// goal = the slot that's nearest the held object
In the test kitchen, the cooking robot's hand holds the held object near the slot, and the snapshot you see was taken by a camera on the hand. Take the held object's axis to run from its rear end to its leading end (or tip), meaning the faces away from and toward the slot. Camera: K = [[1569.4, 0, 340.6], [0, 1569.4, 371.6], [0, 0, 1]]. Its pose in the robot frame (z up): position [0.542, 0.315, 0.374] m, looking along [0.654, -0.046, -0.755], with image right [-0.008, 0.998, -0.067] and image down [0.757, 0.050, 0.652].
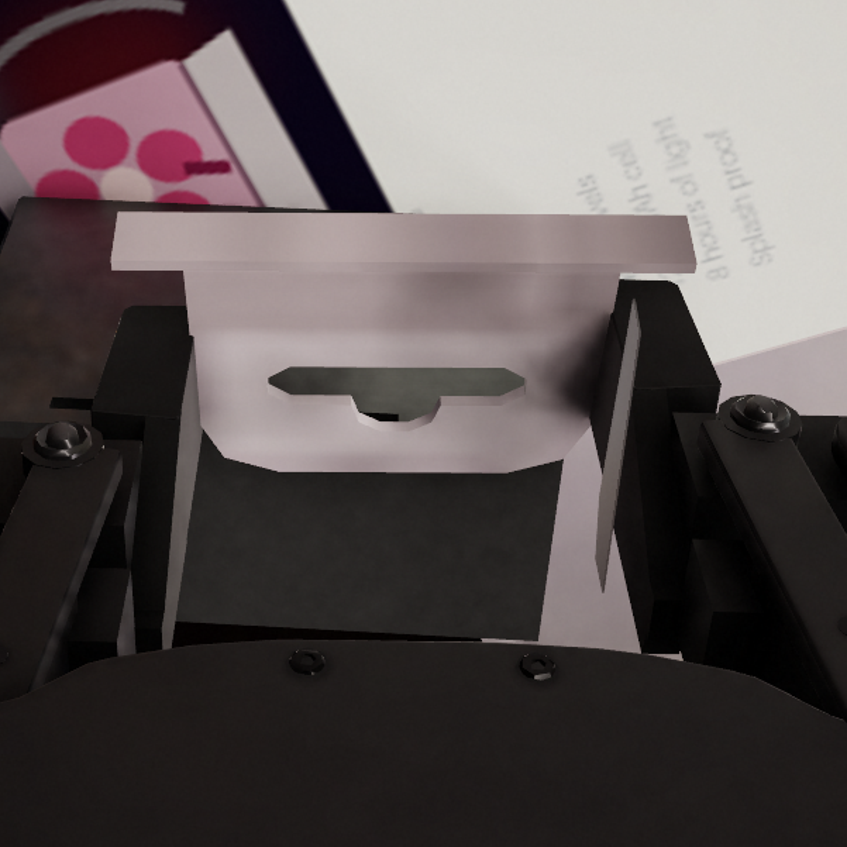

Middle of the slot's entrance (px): (223, 411)
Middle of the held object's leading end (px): (392, 467)
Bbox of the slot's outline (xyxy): [49, 397, 398, 425]
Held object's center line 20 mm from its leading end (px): (398, 337)
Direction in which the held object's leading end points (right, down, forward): [0.00, 0.67, 0.74]
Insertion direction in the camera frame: [-0.01, 0.76, 0.65]
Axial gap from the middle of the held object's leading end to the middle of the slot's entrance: 0.007 m
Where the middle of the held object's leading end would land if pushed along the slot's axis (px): (390, 512)
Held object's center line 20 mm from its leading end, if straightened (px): (398, 320)
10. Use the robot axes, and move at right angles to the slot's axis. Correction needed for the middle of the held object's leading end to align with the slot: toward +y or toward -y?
-y
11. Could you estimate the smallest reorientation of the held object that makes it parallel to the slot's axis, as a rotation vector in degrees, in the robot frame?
[0, -7, 0]
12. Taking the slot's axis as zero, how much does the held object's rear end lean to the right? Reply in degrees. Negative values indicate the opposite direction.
0
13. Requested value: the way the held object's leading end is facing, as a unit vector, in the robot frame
[0.99, 0.00, -0.13]
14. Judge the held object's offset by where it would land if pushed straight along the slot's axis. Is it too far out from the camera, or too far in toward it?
Too far in toward the camera, 17 mm.
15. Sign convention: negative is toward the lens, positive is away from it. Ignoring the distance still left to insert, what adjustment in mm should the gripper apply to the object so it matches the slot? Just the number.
17
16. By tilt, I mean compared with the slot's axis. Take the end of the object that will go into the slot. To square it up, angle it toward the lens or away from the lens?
Toward the lens
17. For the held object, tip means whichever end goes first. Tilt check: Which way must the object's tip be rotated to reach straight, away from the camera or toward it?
The tip must be rotated 7° toward the camera.
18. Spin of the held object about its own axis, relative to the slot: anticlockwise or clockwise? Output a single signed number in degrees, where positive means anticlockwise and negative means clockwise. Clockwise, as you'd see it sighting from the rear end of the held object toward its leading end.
3
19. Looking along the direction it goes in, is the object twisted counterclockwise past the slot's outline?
Yes.
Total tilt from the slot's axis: 7°
